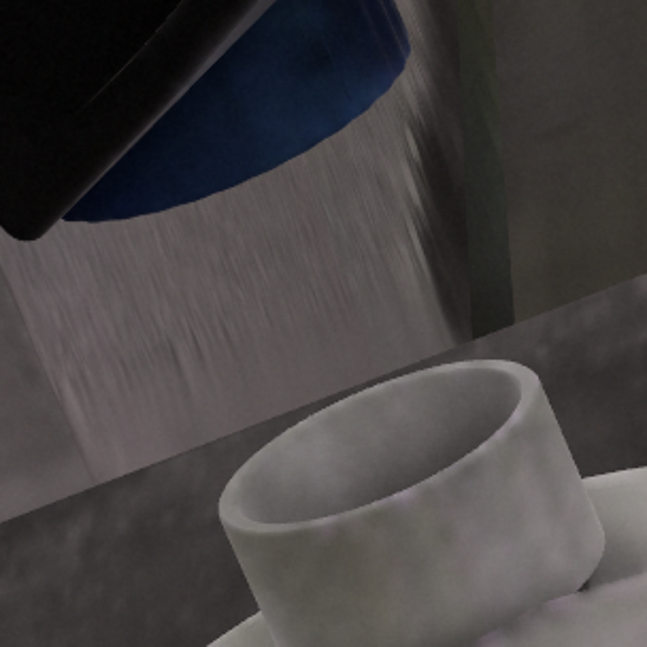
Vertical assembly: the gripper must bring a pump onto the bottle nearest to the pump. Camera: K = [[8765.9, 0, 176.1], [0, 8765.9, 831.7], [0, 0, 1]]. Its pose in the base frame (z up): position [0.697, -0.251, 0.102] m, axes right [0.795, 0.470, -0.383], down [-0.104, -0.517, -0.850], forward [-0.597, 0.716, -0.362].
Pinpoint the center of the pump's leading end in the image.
(226, 127)

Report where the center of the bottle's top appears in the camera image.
(377, 443)

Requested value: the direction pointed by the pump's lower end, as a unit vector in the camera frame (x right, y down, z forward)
[0.39, 0.85, 0.36]

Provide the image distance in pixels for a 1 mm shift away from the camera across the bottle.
4.4

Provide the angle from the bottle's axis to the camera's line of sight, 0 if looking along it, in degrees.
71°

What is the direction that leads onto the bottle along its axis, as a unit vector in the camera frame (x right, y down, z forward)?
[0.38, 0.85, 0.36]

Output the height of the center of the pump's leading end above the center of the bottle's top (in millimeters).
29.7 mm

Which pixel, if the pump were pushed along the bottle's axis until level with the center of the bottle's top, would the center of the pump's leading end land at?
(377, 475)

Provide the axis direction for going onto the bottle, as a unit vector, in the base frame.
[0.00, 0.00, -1.00]

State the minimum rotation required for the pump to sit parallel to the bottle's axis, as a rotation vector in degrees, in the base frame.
[0, 0, 0]

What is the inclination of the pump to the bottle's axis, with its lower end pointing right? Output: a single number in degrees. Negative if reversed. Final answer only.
0

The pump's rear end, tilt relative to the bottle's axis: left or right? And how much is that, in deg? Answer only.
0°

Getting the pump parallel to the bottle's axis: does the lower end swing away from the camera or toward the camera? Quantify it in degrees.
0°

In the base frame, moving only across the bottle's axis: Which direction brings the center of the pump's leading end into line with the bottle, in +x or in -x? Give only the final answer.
-x

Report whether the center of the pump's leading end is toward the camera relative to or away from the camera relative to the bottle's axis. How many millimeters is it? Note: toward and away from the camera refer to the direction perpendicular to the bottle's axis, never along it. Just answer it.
Toward, 6.6 mm

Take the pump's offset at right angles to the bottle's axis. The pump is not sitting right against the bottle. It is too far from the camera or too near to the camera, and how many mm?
Too near to the camera, by 6.6 mm.

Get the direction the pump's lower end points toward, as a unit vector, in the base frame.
[0.01, 0.00, -1.00]

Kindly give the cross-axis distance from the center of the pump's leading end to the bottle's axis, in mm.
6.7 mm
